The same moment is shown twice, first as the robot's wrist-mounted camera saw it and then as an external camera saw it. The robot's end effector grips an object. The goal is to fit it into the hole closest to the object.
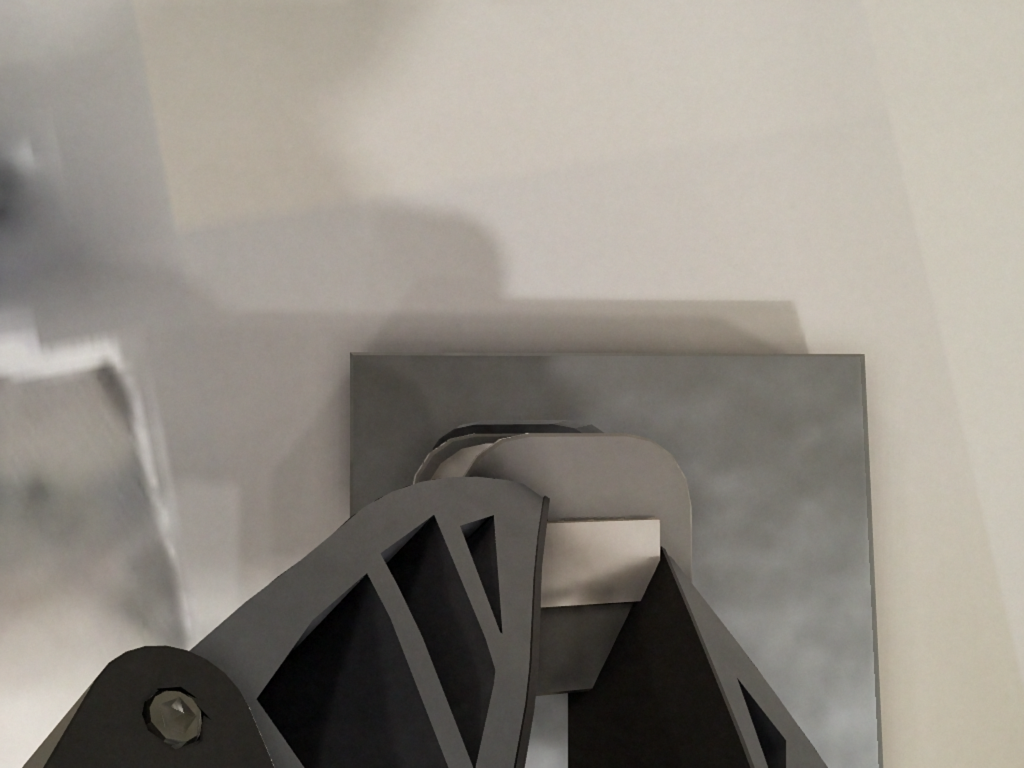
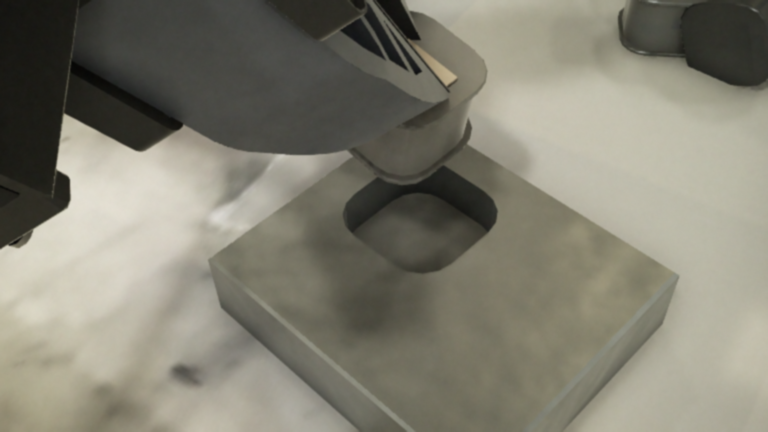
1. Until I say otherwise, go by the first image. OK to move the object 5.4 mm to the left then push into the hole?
Not yet. That move goes the wrong way. Tilt the object's rear end 11 degrees to the left and 2 degrees toward the top of the picture, pivoting on its leading end. Move the object 5.4 mm to the right. Then slide it straight in.
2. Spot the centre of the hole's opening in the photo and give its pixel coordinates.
(527, 526)
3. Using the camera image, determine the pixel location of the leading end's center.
(515, 543)
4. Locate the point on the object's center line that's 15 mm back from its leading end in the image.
(561, 556)
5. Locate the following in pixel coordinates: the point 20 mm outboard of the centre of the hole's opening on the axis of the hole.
(551, 534)
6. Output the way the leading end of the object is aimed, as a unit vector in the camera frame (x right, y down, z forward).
[-0.33, 0.05, 0.94]
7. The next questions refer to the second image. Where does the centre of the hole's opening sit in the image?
(420, 212)
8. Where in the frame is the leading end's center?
(400, 127)
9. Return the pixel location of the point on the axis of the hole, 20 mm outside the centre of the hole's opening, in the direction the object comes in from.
(420, 152)
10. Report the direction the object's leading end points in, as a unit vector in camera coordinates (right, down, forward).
[-0.09, 0.53, 0.84]
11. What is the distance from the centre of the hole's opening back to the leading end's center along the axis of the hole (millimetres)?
24.6
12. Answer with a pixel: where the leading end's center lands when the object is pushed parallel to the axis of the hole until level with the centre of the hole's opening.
(401, 202)
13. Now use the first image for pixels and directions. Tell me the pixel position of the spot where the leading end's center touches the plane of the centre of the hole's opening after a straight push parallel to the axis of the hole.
(491, 532)
